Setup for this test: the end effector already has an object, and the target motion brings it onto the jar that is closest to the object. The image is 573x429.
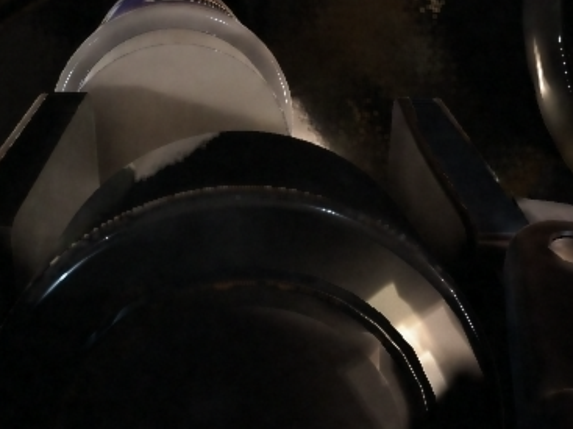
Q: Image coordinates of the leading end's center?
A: x=240, y=322

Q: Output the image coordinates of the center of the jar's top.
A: x=177, y=158

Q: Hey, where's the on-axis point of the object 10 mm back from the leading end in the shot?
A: x=241, y=375

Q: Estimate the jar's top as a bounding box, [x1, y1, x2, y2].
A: [55, 43, 291, 266]

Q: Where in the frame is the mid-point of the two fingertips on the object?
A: x=242, y=147

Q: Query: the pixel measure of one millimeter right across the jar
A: 6.1

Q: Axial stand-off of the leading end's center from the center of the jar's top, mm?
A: 37.0 mm

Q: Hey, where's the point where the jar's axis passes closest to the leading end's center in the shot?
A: x=182, y=267

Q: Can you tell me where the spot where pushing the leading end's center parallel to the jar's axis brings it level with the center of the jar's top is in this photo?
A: x=215, y=197

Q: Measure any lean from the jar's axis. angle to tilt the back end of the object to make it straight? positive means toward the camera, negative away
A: -5°

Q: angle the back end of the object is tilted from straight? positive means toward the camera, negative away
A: +5°

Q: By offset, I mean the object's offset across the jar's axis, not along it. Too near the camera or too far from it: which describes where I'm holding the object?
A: Too far from it.

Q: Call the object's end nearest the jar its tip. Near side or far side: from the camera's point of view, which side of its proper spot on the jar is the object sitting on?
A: Far side

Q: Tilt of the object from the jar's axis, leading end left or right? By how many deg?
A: 5° right

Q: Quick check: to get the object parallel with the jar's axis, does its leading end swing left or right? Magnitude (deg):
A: 5° left

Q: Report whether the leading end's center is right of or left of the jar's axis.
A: right

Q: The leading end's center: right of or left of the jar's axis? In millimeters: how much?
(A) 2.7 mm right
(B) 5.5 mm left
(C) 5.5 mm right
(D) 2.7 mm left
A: C
